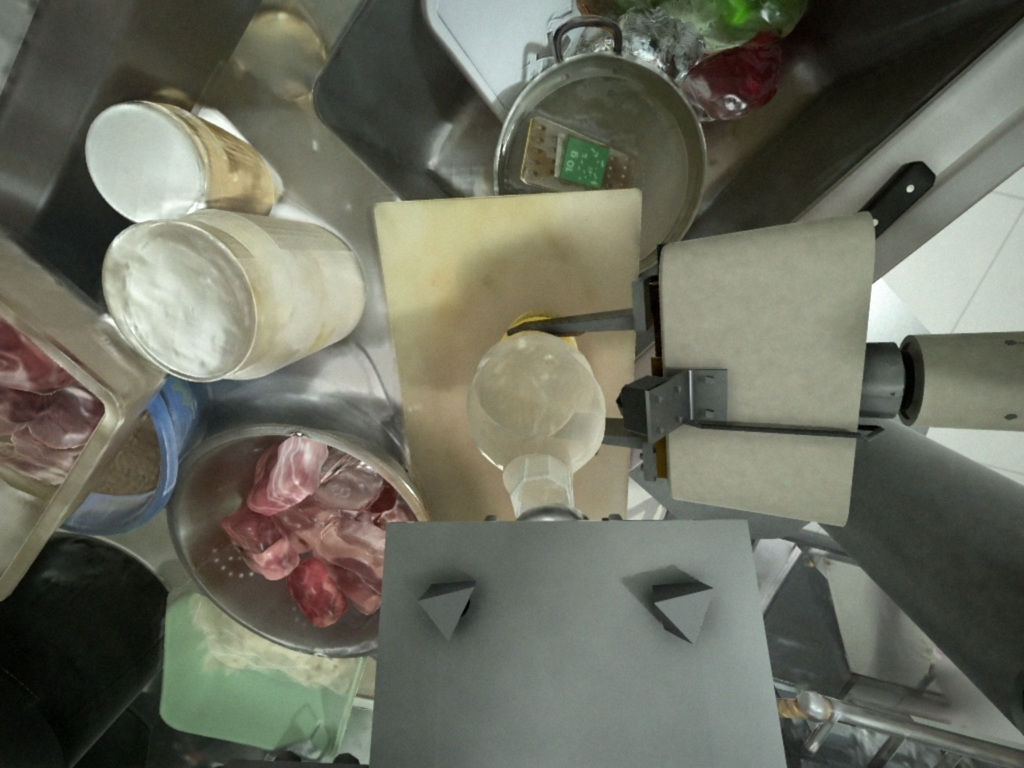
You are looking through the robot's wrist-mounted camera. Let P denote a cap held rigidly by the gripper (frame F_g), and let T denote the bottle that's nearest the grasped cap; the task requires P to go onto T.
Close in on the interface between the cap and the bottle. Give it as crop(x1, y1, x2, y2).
crop(470, 420, 660, 610)
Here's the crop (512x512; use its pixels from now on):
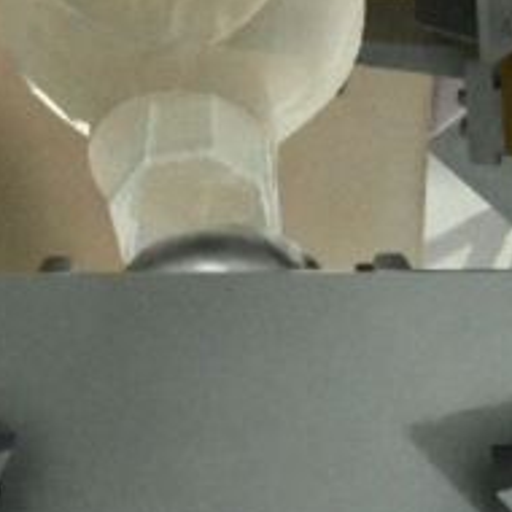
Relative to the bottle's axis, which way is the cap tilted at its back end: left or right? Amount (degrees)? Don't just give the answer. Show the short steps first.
Leading end at [224, 336]
10 mm back along its center line: [226, 387]
If it were straight, that would be at [225, 396]
The difference has a component of 1.0 px right
At about 8.93 px/mm, that's 1.0 / 8.93 = 0.1 mm
Its back end leans asin(0.1 / 10) = 1° that way, so its leading end points left
=> right, 1°
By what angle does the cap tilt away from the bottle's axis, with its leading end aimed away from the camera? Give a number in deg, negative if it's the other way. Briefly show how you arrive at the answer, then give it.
If it were straight, the cap would be seen about 39° from end-on
It's seen about 32° from end-on
Its back end leans 39 - 32 = 7° toward the camera, so its leading end points away from the camera
=> +7
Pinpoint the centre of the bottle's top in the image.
[195, 223]
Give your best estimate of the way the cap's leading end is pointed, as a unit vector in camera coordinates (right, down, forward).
[0.08, -0.20, 0.98]
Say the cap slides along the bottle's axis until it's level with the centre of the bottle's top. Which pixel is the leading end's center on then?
[223, 222]
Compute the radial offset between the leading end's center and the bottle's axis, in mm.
4.0 mm
